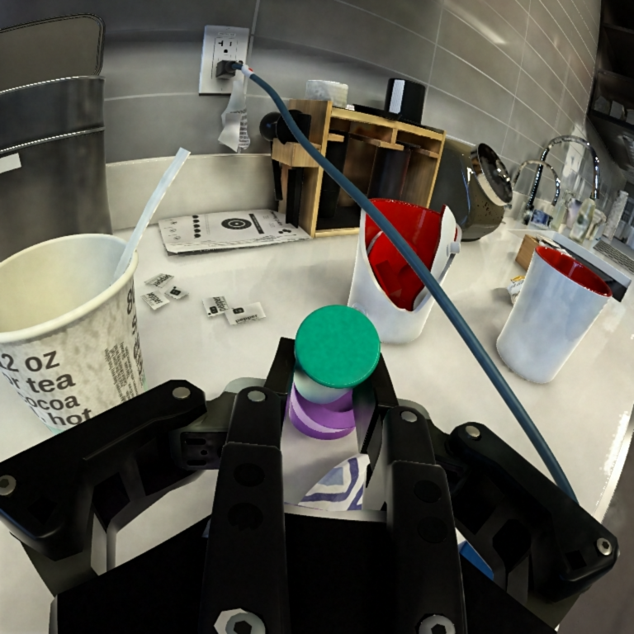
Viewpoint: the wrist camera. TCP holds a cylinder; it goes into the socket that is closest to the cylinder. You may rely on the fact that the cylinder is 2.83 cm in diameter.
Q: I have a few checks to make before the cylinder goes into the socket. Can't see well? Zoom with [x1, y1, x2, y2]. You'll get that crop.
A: [240, 300, 390, 450]
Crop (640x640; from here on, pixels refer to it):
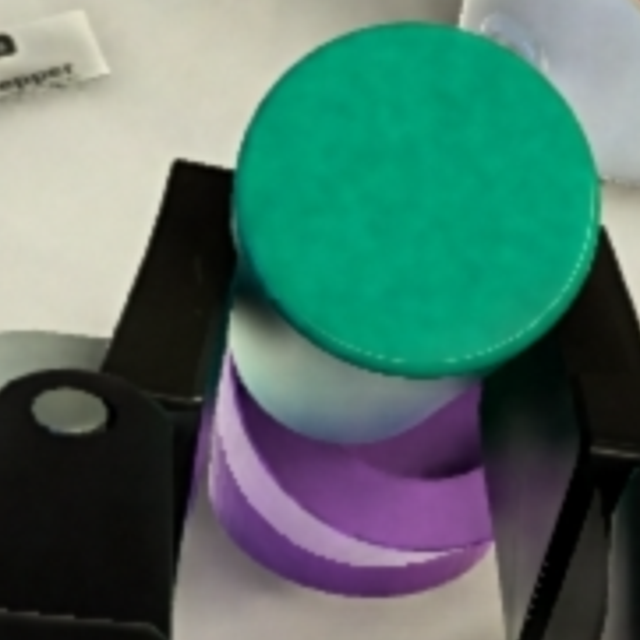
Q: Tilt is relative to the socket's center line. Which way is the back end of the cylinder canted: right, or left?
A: It's canted left.
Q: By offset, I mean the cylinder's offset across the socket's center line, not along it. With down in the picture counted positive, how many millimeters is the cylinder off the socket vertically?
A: -3.1 mm
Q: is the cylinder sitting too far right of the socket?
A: no
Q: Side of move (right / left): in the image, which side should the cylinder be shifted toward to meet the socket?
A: Right
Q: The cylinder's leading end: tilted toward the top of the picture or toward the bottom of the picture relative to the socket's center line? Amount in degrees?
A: 3 deg up
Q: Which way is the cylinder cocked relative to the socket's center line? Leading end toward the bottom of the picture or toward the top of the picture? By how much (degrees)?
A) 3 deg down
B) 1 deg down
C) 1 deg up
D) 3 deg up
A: D
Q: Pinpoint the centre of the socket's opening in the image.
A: (425, 359)
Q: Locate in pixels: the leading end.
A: (348, 326)
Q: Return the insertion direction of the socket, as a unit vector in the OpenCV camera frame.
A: [-0.11, 0.39, 0.91]
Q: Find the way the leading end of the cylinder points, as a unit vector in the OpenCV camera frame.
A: [-0.08, 0.35, 0.94]
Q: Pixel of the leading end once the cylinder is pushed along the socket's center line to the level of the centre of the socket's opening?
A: (344, 332)
